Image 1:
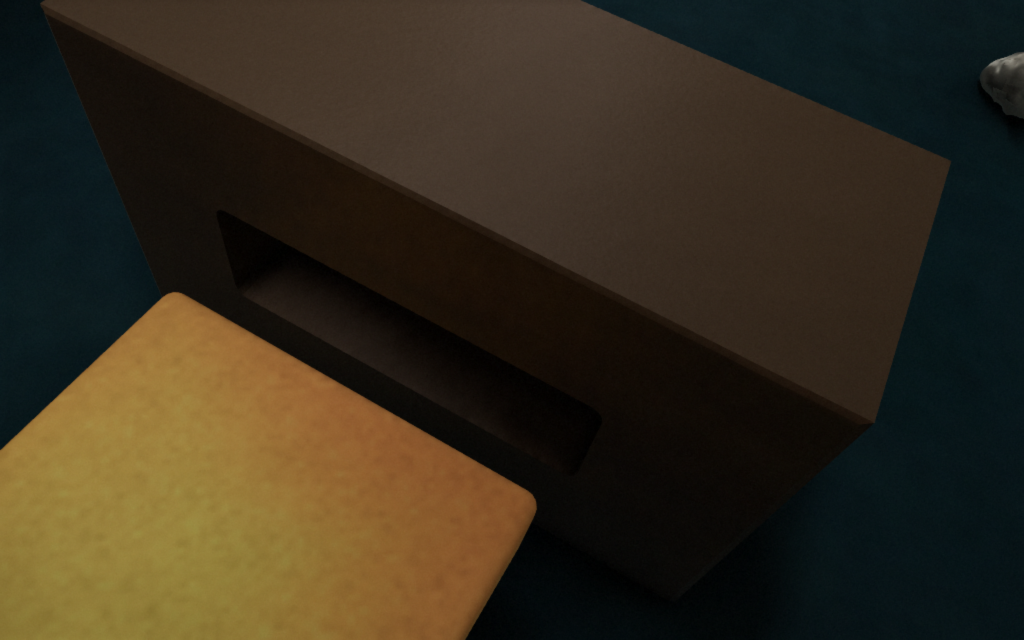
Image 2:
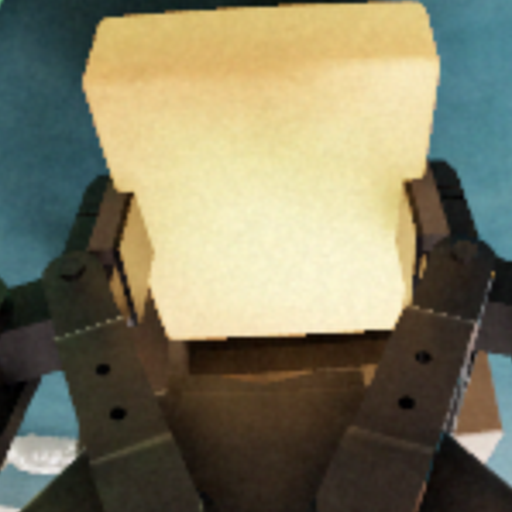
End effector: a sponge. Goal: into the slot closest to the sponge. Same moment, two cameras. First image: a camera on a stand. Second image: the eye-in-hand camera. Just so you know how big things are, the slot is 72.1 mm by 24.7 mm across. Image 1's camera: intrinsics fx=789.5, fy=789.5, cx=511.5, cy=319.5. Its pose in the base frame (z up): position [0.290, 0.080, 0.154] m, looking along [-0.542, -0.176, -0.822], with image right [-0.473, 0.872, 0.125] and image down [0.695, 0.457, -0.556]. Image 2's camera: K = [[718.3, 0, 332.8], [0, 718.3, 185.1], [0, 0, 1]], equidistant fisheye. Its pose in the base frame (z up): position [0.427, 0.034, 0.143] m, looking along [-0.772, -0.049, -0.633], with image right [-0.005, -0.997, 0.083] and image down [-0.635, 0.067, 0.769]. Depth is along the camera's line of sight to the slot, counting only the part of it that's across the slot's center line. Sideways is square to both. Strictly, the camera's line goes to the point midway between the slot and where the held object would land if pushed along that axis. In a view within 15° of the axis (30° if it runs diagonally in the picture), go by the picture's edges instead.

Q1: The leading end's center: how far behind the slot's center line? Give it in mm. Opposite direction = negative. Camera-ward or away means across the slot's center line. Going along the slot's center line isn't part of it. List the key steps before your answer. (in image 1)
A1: Image 1: leading end at (351, 413), slot at (398, 346)
Image 2: leading end at (282, 306), slot at (285, 335)
Let g be the gap along the axis, d the offset away from image 1's camera, and s the offset to the right in image 1
s ≈ 0.6 mm
In image 1 it looks 13.2 mm out along the axis: 0.9 g + 0.45 d = 13.2
In image 2 it looks 8.5 mm out along the axis: 0.47 g + 0.82 d + 0.34 s = 8.5
Solving: g = 13.5 mm, d = 2.4 mm
Answer: 2.4

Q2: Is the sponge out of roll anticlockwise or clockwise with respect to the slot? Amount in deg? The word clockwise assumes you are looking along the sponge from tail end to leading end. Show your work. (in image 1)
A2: Across its leading end, its midline runs from (184, 317) to (532, 517)
Matched to the slot, that would run from (185, 319) to (533, 516)
So it's rolled about 1° clockwise
Answer: clockwise, 1°

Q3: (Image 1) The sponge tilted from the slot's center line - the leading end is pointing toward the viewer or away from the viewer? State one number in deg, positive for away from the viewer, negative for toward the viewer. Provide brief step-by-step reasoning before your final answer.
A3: Leading end at (351, 413)
30 mm back along its center line: (228, 575)
If it were straight, that would be at (227, 574)
The difference has a component of 0.1 px away from the viewer
At about 1.04 px/mm, that's 0.1 / 1.04 = 0.1 mm
Its tail end leans asin(0.1 / 30) = 0° that way
Answer: 0

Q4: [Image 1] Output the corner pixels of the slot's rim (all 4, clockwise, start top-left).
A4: (213, 205), (605, 414), (574, 479), (237, 292)

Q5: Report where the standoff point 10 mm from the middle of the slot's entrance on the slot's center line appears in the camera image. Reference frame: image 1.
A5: (364, 390)

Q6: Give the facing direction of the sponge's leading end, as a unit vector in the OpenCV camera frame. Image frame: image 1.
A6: [0.47, -0.70, 0.54]

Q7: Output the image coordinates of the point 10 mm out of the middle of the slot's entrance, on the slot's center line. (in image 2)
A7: (282, 320)

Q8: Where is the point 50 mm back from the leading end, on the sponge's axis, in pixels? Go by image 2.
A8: (268, 200)

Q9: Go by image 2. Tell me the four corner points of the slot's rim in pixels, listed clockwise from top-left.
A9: (171, 307), (396, 292), (406, 362), (168, 377)

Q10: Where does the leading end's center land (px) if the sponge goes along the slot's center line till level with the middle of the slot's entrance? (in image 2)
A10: (285, 328)

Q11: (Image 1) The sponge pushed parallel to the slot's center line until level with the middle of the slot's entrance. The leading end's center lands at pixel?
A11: (397, 353)

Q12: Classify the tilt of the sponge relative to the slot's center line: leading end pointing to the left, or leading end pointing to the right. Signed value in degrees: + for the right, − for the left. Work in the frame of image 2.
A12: 0
